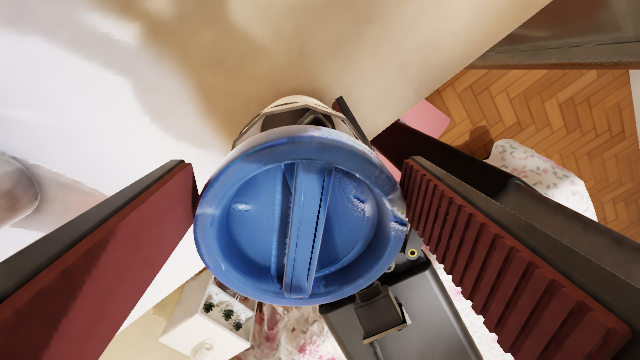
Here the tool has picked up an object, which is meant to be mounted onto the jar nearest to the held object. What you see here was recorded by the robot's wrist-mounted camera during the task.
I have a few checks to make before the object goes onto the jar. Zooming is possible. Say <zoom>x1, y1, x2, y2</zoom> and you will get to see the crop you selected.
<zoom>90, 70, 370, 350</zoom>
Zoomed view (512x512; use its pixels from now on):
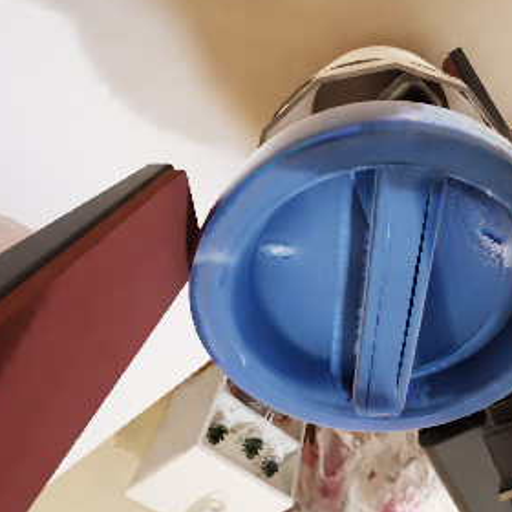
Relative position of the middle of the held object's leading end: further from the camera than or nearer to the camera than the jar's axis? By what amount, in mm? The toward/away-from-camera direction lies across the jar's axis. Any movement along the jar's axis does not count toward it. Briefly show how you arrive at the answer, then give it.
Leading end at [391, 266], jar at [387, 203]
Gap along the axis ≈ 17.9 mm
Pushed straight on, it lands at [390, 232]
Its miss has a component of 29.2 px further from the camera
Scale that way ≈ 3.05 px/mm
Offset = 29.2 / 3.05 = 9.6 mm
=> 9.6 mm further
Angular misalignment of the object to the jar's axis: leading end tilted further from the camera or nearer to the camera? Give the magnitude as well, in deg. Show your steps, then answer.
If it were straight, the object would be seen about 33° from end-on
It's seen about 37° from end-on
Its back end leans 37 - 33 = 4° further from the camera, so its leading end points nearer to the camera
=> 4° nearer
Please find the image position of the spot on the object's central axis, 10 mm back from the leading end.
[393, 291]
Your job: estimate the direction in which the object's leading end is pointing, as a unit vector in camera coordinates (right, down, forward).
[-0.09, -0.47, 0.88]
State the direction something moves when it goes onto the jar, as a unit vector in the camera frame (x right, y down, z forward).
[-0.09, -0.42, 0.90]
